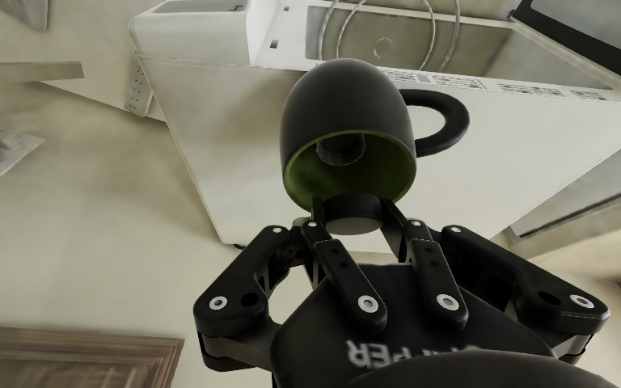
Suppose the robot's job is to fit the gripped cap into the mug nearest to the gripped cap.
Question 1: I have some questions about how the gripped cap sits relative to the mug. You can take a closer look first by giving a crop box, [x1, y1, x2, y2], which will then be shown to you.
[220, 60, 440, 280]
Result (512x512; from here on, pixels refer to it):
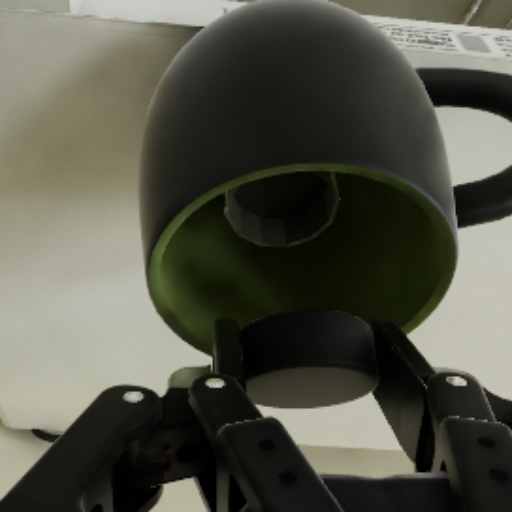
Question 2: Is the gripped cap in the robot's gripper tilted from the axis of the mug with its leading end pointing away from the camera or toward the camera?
Toward
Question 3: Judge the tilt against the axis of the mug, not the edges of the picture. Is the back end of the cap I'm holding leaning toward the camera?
No.
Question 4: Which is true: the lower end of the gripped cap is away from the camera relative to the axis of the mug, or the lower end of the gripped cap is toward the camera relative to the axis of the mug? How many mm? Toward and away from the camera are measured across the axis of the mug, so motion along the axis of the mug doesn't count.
17.2 mm away
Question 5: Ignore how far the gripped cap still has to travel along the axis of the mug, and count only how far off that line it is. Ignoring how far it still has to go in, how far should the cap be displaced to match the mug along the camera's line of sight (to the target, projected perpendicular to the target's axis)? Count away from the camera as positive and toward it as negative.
-17.2 mm
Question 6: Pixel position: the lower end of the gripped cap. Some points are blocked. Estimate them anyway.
(301, 337)
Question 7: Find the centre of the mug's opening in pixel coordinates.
(297, 288)
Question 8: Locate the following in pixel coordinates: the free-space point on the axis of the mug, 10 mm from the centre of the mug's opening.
(300, 314)
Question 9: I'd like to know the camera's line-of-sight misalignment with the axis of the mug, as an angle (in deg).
49
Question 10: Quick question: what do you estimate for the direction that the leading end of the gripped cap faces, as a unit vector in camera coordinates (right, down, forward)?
[0.00, -0.90, 0.44]
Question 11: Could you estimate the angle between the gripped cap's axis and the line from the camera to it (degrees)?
67
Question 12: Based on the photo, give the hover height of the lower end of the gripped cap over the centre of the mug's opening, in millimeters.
5.7
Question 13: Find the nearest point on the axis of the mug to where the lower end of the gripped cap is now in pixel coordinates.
(298, 302)
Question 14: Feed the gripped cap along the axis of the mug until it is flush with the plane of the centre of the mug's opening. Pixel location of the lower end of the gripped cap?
(299, 323)
